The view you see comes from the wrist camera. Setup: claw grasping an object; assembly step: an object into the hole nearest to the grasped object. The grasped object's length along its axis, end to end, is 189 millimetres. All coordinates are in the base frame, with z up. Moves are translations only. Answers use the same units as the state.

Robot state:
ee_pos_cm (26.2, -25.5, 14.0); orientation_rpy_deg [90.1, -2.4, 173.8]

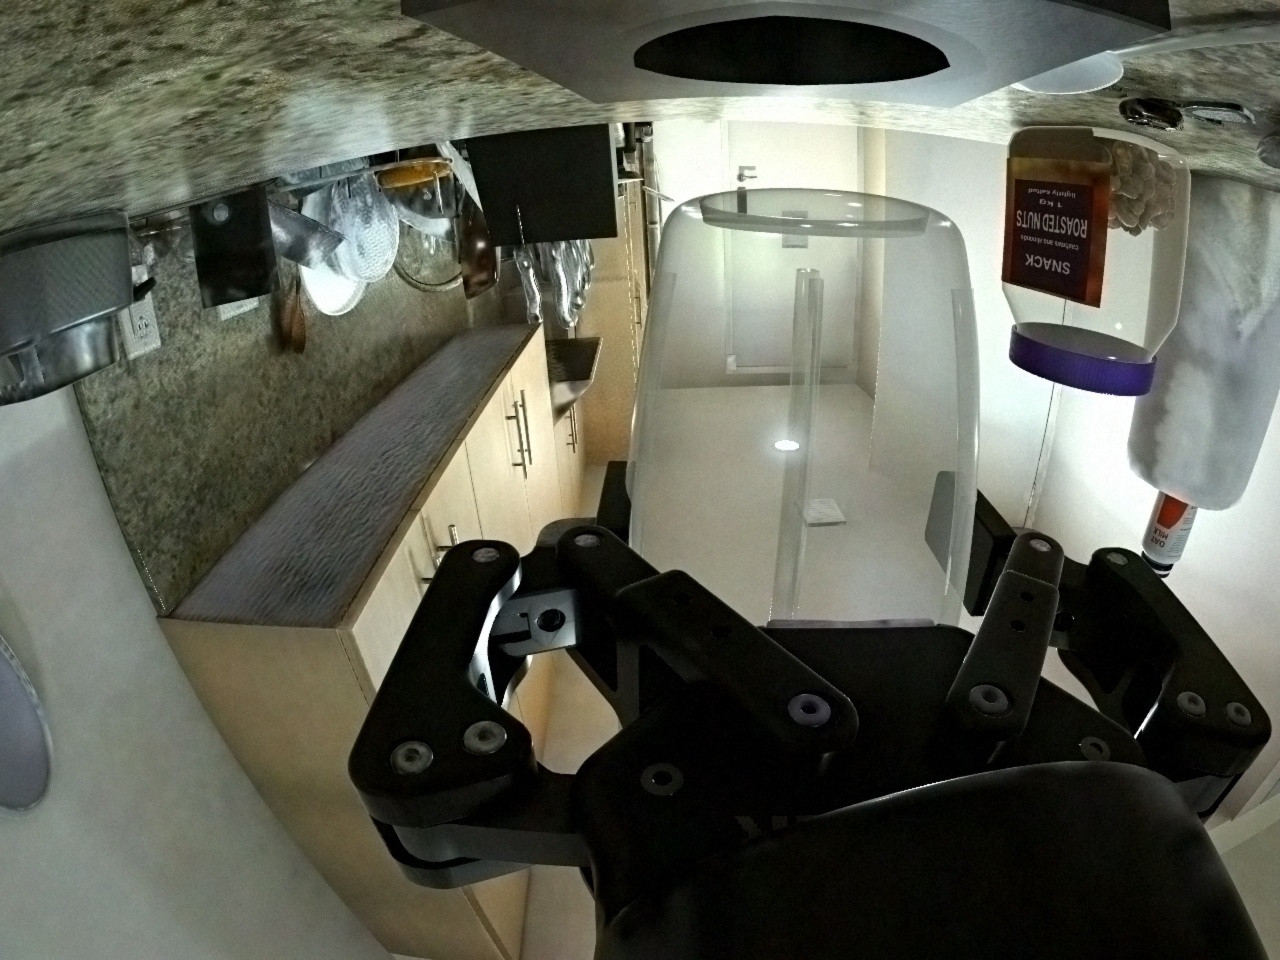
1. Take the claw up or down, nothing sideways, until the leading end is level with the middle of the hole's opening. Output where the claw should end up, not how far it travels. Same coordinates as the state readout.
(26.2, -25.5, 10.2)
